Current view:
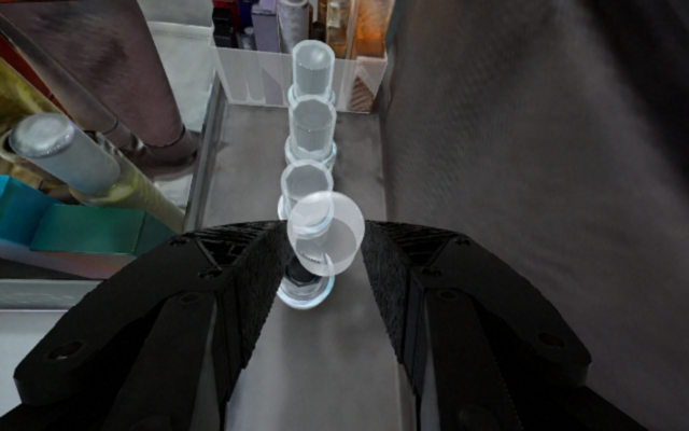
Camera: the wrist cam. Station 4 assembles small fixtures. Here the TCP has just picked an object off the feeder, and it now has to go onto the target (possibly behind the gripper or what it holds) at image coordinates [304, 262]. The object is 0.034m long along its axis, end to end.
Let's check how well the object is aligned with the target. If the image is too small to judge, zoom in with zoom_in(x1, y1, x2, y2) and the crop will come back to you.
zoom_in(270, 190, 420, 340)
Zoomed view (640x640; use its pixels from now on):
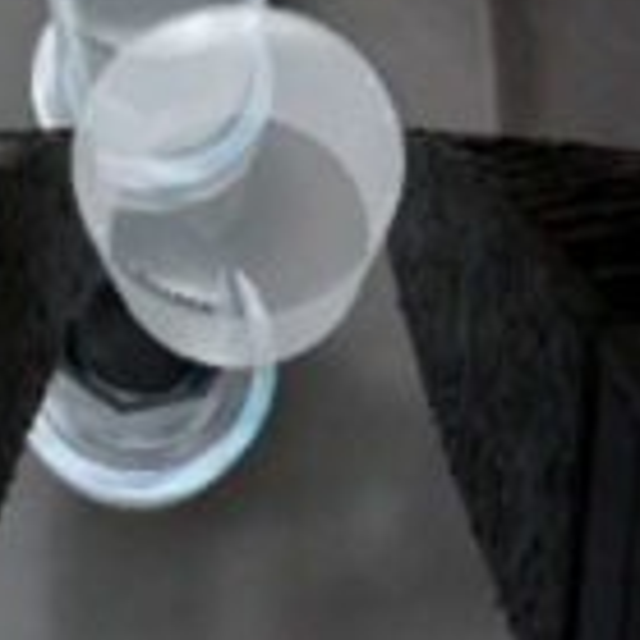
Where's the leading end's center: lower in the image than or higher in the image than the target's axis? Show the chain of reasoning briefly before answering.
Leading end at (240, 237), target at (145, 310)
Gap along the axis ≈ 10.3 mm
Pushed straight on, it lands at (234, 258)
Its miss has a component of 55.2 px toward the top of the picture
Scale that way ≈ 7.69 px/mm
Offset = 55.2 / 7.69 = 7.2 mm
Final answer: higher
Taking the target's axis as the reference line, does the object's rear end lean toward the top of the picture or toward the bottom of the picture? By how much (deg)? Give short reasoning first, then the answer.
Leading end at (240, 237)
30 mm back along its center line: (239, 163)
If it were straight, that would be at (265, 156)
The difference has a component of 8.7 px toward the bottom of the picture
At about 9.65 px/mm, that's 8.7 / 9.65 = 0.9 mm
Its rear end leans asin(0.9 / 30) = 2° that way, so its leading end points toward the top of the picture
Final answer: down, 2 degrees
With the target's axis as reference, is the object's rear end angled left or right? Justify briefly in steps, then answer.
Leading end at (240, 237)
30 mm back along its center line: (239, 163)
If it were straight, that would be at (265, 156)
The difference has a component of 25.8 px left
At about 10.26 px/mm, that's 25.8 / 10.26 = 2.5 mm
Its rear end leans asin(2.5 / 30) = 5° that way, so its leading end points right
Final answer: left
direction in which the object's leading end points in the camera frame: [-0.06, 0.34, 0.94]
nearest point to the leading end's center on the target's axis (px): (146, 292)
